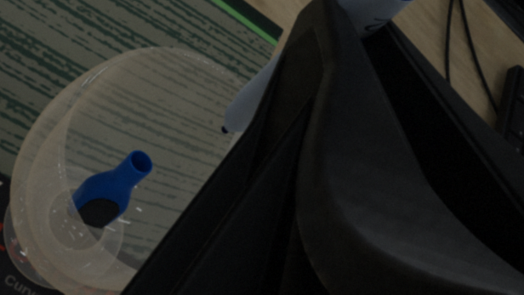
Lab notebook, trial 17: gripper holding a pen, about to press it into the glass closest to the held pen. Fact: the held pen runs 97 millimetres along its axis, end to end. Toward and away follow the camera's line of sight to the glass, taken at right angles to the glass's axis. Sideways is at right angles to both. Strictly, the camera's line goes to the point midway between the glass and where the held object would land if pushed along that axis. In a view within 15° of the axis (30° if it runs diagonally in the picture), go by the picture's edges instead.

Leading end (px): (224, 130)
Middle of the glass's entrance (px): (178, 159)
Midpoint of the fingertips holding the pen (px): (340, 11)
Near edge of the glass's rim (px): (80, 217)
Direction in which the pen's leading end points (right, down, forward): [-0.31, 0.39, 0.86]
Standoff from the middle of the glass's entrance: 30 mm
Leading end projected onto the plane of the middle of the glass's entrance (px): (180, 156)
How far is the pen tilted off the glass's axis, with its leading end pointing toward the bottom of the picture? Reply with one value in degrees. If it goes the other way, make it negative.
+5
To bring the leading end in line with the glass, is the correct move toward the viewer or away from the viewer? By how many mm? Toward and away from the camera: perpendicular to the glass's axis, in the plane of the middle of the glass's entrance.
1 mm toward
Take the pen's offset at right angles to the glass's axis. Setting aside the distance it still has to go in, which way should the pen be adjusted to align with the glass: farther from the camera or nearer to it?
Nearer
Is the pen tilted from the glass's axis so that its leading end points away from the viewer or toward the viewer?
Away
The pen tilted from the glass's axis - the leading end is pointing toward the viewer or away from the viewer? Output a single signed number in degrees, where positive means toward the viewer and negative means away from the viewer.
-7
